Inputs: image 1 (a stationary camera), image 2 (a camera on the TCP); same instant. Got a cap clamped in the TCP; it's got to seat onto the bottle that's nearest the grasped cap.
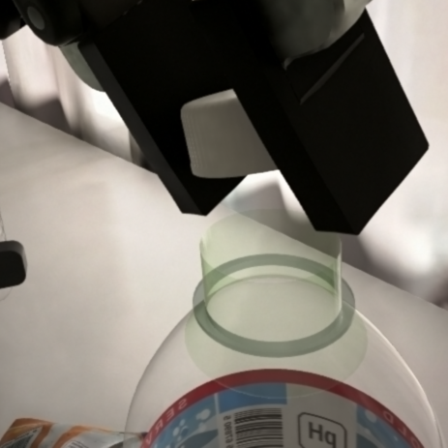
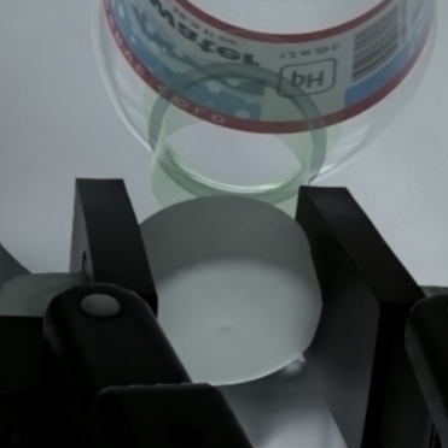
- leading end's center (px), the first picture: (274,153)
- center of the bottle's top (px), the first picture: (271,295)
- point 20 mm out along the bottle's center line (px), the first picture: (267,195)
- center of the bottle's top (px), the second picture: (235,140)
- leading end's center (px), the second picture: (212,264)
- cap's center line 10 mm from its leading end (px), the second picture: (222,320)
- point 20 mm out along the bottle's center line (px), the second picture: (218,222)
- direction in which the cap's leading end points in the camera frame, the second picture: [-0.02, -0.60, 0.80]
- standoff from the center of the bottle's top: 27 mm
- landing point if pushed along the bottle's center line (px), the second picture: (235,152)
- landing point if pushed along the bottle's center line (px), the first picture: (279,289)
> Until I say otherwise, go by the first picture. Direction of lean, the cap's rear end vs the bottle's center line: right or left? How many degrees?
left, 10°
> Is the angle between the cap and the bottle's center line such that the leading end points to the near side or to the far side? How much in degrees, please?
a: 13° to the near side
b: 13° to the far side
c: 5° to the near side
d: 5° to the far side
a
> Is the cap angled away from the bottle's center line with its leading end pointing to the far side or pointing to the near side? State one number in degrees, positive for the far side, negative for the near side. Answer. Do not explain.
-13
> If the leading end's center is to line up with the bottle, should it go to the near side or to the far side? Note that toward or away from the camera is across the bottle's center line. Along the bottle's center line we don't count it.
near side
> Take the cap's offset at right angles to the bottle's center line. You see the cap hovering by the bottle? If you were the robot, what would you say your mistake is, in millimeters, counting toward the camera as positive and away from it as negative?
-2 mm
